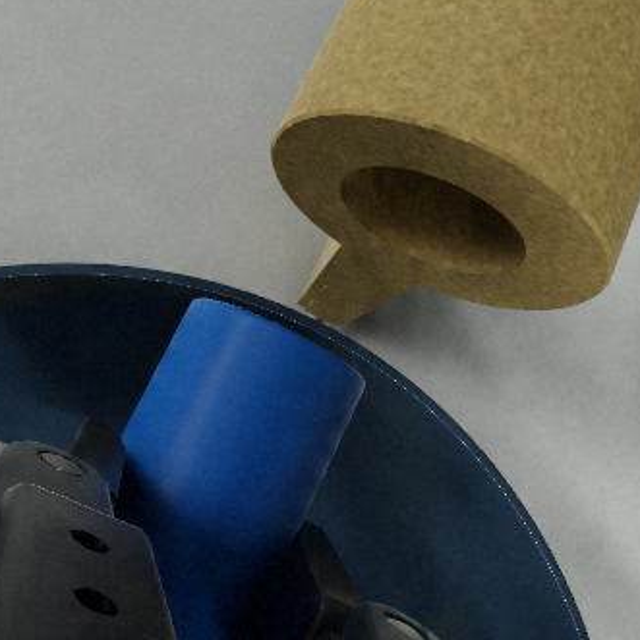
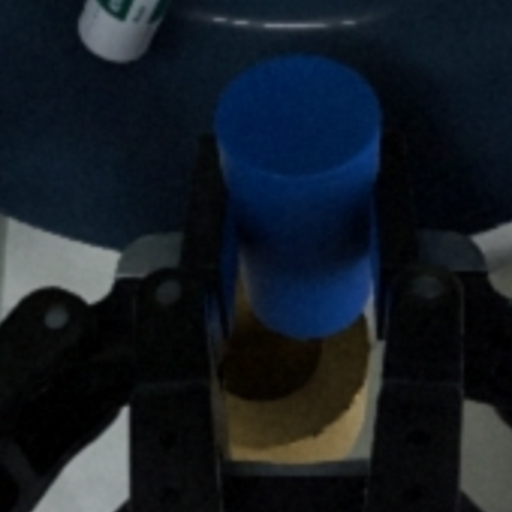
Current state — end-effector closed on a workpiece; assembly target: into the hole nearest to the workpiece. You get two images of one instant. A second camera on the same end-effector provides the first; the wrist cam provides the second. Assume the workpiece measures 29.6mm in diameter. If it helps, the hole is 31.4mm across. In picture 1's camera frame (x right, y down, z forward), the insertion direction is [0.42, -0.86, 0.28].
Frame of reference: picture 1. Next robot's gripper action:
Swing the workpiece's back end 4 degrees to the near side, pivoting on its leading end. Shift the workpiece 13.6 mm right and 1.8 mm to the near side. Then push it straight in.
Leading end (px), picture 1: (279, 342)
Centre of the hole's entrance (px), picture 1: (430, 223)
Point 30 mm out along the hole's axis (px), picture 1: (355, 390)
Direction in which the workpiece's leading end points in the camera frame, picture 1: [0.43, -0.88, 0.21]
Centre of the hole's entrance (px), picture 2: (261, 345)
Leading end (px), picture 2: (308, 283)
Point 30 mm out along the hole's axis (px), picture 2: (251, 297)
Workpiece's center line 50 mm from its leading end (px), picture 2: (299, 148)
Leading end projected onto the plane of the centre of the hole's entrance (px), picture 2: (311, 328)
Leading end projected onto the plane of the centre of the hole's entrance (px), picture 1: (351, 193)

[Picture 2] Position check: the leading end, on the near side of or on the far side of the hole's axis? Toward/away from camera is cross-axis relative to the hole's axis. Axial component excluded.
Far side
